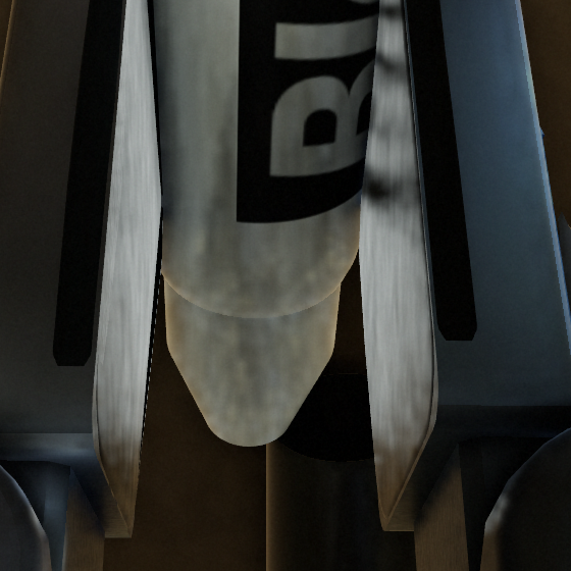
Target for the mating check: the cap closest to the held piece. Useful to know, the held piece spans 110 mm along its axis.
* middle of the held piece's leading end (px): (248, 412)
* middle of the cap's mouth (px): (344, 416)
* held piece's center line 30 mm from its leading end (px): (256, 135)
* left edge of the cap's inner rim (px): (269, 422)
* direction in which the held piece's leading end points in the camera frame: [-0.01, 0.78, 0.63]
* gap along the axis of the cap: 4 mm
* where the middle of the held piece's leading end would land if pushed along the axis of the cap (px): (252, 451)
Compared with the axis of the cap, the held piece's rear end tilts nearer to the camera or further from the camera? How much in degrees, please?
nearer, 14°
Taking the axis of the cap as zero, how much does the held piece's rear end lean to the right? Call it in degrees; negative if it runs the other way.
6
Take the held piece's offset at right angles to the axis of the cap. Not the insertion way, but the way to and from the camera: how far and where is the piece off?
4 mm too close to the camera
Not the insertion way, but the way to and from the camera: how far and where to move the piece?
4 mm farther from the camera
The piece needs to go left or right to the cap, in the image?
Right
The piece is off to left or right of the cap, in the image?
Left
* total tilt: 15°
